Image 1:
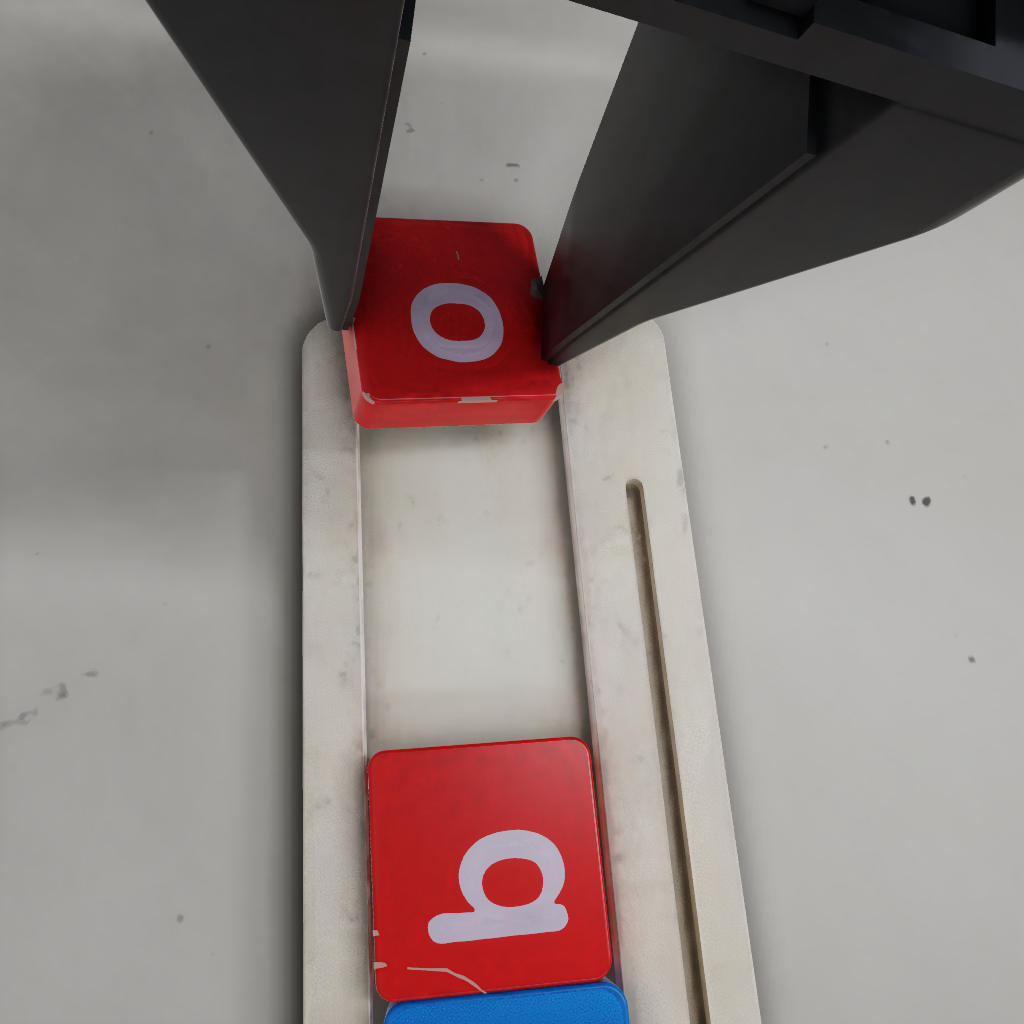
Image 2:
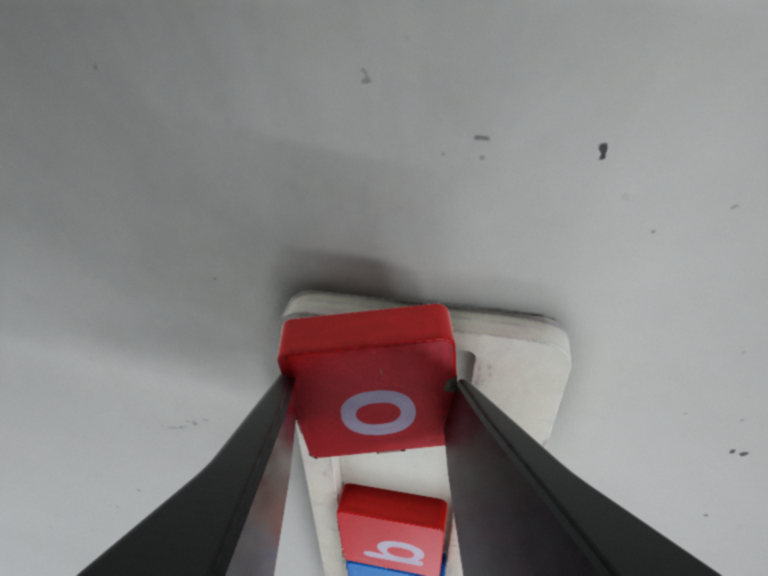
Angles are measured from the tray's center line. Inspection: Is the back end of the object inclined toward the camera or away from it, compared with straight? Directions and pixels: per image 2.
The back end is inclined 3° toward the camera.
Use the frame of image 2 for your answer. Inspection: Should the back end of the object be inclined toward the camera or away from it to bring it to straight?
The back end should be inclined 3° away from the camera.
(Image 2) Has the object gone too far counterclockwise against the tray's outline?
Yes
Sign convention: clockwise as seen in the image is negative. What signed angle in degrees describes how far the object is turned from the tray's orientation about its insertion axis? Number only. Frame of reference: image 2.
6
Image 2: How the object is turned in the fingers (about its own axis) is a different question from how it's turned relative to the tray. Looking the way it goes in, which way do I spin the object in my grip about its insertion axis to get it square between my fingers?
Clockwise
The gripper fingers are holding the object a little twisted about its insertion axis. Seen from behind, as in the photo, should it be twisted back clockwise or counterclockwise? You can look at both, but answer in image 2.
Clockwise
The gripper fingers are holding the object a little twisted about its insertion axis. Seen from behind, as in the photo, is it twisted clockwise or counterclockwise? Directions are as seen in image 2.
Counterclockwise
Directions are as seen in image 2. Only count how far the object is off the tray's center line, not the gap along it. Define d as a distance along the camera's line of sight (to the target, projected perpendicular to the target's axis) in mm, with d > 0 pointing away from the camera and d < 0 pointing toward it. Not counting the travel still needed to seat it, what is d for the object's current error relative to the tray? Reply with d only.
-30.9
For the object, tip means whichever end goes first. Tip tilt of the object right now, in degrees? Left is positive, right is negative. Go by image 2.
+13°
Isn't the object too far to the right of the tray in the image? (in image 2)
No
